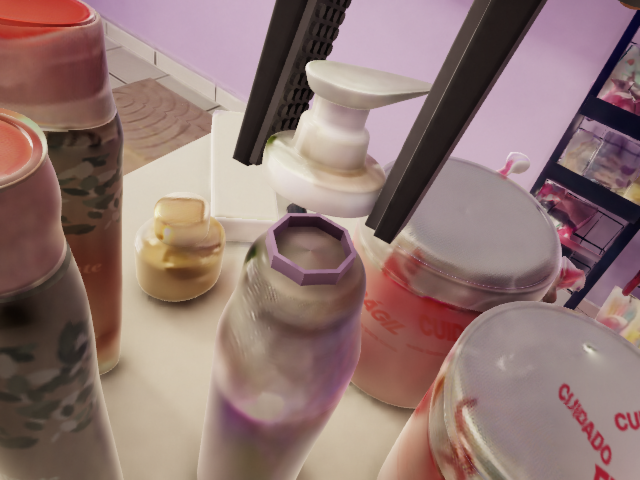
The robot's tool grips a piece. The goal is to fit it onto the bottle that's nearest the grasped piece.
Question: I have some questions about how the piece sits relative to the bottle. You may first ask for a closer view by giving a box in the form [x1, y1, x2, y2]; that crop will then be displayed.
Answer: [160, 0, 500, 340]
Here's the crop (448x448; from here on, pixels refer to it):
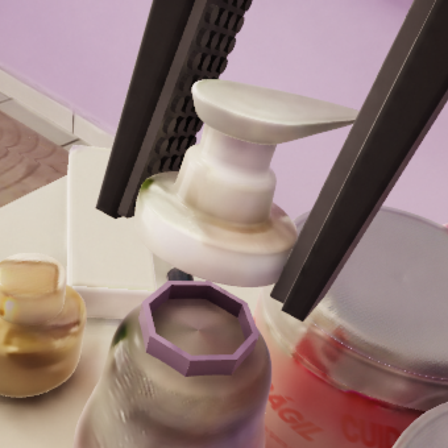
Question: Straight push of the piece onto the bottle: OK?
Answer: No. Tilt the piece's upper end 3° left and 11° closer to the camera, pivoting on its leading end. Shift the piece 2 mm right and 5 mm farther from the camera. Then guide it straight on.
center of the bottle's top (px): [201, 318]
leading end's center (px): [212, 244]
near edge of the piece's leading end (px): [202, 281]
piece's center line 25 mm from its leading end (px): [254, 119]
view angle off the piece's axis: 65°
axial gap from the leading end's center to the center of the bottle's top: 23 mm
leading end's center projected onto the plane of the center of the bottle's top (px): [189, 331]
